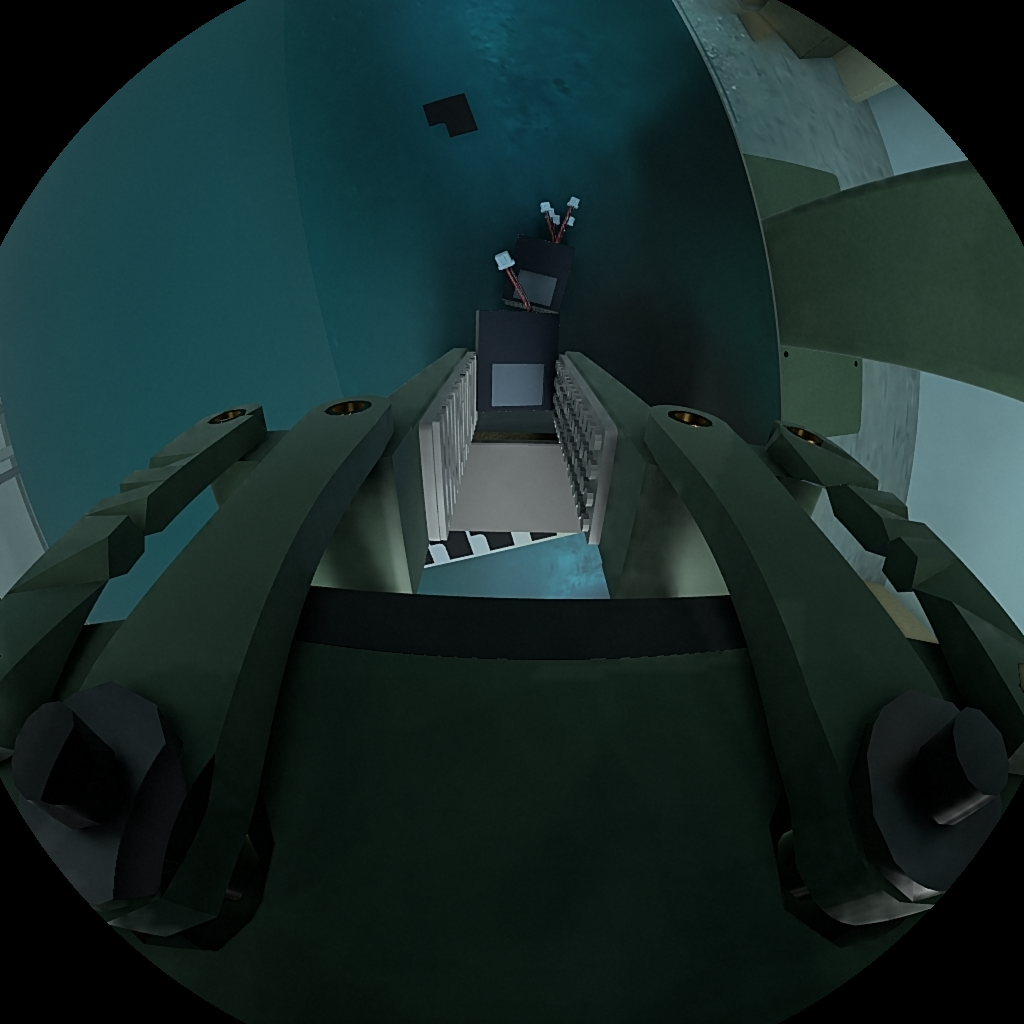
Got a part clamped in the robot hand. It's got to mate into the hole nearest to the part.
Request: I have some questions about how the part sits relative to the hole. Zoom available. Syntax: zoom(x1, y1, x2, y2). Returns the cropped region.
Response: zoom(390, 170, 670, 450)
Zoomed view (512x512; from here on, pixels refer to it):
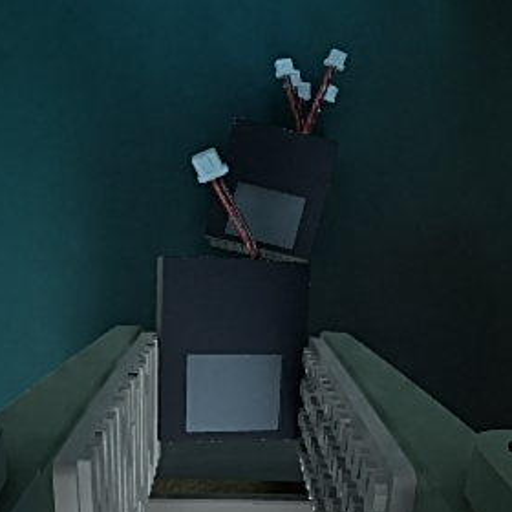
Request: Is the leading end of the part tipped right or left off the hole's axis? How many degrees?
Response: 1° left
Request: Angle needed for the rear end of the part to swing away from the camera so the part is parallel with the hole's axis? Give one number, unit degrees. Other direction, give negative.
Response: 2
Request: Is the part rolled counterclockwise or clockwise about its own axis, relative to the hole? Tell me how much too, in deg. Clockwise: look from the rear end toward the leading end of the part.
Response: 17° counterclockwise
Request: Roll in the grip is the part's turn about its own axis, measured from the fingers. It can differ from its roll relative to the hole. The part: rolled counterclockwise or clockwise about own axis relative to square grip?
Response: counterclockwise
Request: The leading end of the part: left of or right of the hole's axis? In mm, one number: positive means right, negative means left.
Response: -0.4
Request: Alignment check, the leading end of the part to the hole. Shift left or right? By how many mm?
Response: 0.4 mm right
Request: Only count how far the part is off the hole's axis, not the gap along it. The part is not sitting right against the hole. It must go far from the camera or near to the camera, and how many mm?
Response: Far from the camera, by 7.8 mm.
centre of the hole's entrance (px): (230, 486)
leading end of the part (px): (229, 438)
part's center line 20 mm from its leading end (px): (232, 321)
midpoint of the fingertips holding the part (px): (230, 398)
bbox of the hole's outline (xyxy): [145, 479, 316, 495]
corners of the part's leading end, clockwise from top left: (154, 438), (291, 434), (301, 439), (160, 443)
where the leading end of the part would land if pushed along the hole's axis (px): (228, 496)
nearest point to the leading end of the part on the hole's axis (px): (231, 431)
